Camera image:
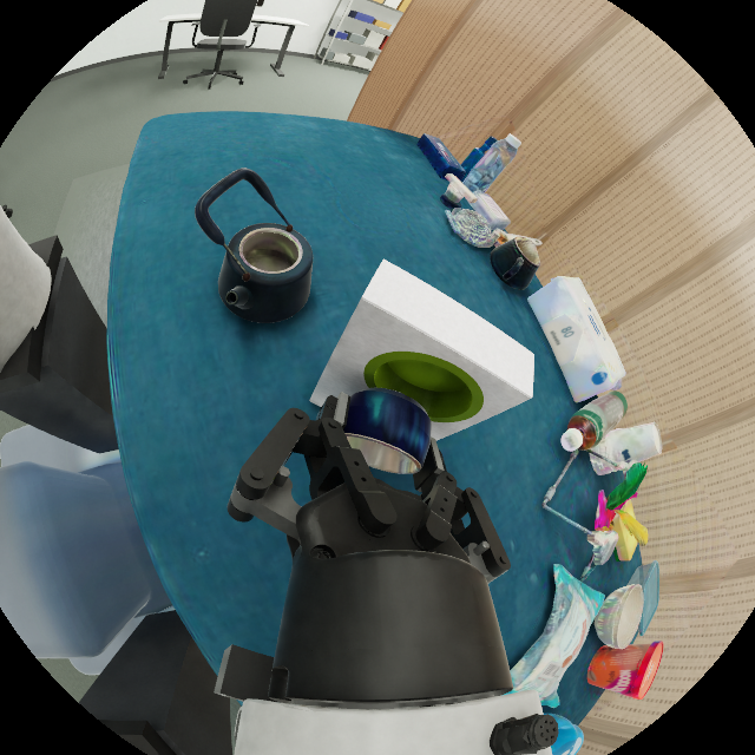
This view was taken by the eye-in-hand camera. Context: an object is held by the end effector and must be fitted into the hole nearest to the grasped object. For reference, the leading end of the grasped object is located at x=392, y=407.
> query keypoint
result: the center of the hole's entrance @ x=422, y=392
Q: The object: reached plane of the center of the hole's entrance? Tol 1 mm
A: No
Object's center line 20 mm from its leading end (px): x=383, y=433
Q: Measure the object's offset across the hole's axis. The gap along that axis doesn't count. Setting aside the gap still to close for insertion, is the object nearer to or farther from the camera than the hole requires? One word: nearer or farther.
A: farther
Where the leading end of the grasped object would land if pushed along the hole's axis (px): x=395, y=398
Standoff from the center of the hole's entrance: 7.0 mm
